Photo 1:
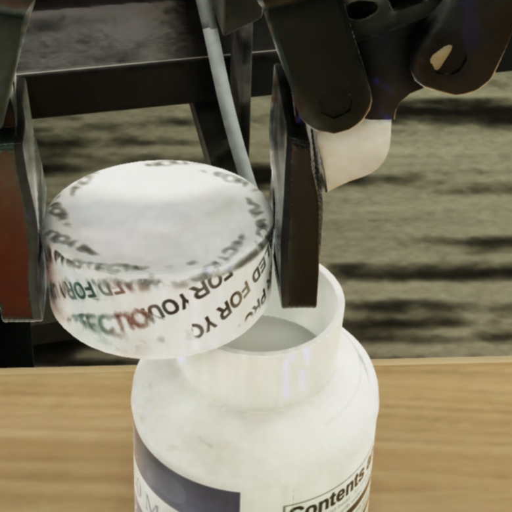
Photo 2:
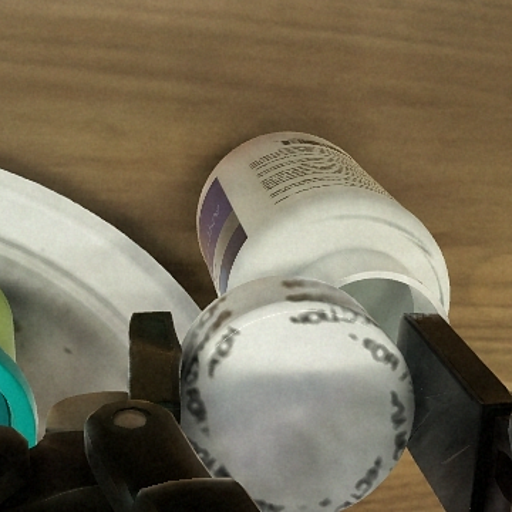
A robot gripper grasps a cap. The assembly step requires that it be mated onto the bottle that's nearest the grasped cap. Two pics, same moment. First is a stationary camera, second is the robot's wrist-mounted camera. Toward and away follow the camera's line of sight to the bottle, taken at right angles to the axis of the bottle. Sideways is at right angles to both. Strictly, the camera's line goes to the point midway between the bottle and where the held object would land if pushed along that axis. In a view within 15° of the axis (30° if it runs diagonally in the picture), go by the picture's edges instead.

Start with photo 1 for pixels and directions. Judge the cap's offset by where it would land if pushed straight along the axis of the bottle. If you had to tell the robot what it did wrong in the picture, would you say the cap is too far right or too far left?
I'd say it's too far left.
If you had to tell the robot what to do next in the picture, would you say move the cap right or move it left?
I'd say move it right.
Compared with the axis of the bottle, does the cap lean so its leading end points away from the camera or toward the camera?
Toward
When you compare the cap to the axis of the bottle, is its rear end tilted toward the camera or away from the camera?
Away
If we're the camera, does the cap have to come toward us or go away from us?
away from us
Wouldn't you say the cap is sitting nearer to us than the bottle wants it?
Yes
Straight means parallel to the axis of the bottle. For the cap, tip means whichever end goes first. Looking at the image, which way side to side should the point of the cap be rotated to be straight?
Left
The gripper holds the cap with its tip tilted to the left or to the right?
The tip is tilted to the right.
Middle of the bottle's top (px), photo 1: x=259, y=299
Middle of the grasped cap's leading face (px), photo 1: x=161, y=298
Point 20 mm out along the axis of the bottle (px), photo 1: x=263, y=210
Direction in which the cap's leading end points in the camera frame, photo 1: [-0.05, 0.83, 0.55]
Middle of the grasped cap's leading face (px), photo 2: x=279, y=373
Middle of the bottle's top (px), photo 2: x=370, y=349
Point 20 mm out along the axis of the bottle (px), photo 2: x=405, y=403
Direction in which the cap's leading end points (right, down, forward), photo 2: [-0.06, -0.22, 0.97]
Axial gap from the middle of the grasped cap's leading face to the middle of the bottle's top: 3.1 mm
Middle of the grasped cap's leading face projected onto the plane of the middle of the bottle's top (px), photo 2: x=275, y=365
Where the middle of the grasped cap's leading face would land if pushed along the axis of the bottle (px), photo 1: x=161, y=312
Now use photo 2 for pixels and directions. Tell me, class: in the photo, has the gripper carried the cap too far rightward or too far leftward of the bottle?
It has carried it too far leftward.
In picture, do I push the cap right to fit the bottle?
Yes
